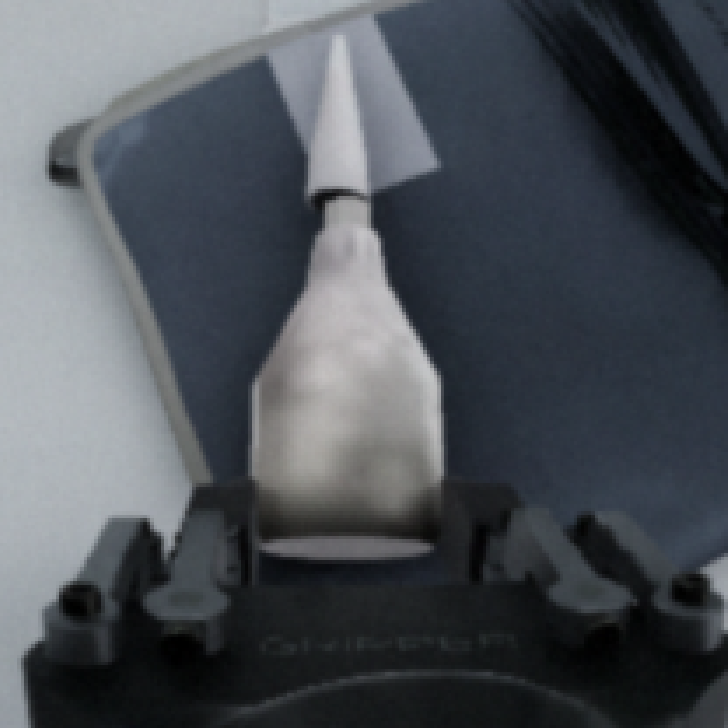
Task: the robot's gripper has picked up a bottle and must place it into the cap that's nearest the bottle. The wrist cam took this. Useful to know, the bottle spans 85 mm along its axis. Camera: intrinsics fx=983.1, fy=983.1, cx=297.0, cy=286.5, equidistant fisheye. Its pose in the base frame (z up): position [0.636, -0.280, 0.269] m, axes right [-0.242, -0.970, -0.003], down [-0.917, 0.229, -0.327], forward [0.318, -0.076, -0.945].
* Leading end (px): [347, 207]
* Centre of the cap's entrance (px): [337, 201]
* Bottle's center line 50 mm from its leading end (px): [347, 399]
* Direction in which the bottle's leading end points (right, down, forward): [0.02, -0.92, 0.39]
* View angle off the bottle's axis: 62 degrees

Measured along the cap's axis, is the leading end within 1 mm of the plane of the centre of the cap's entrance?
Yes
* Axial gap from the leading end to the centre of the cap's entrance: 0.7 mm
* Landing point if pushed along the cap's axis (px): [347, 204]
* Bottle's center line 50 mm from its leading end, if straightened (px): [345, 399]

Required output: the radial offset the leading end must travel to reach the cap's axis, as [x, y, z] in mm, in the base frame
[0.7, 2.4, 1.6]

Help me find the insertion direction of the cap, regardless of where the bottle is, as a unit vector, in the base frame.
[0.96, -0.27, -0.06]

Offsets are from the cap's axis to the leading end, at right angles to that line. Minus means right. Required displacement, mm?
2.4 mm

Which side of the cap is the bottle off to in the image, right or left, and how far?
Right, 2.4 mm

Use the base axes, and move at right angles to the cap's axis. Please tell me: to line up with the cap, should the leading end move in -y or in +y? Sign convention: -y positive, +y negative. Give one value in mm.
-2.4

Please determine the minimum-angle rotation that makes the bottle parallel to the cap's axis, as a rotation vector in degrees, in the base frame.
[0, -1, 0]

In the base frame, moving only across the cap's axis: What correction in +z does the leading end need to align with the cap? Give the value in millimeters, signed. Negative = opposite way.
1.6
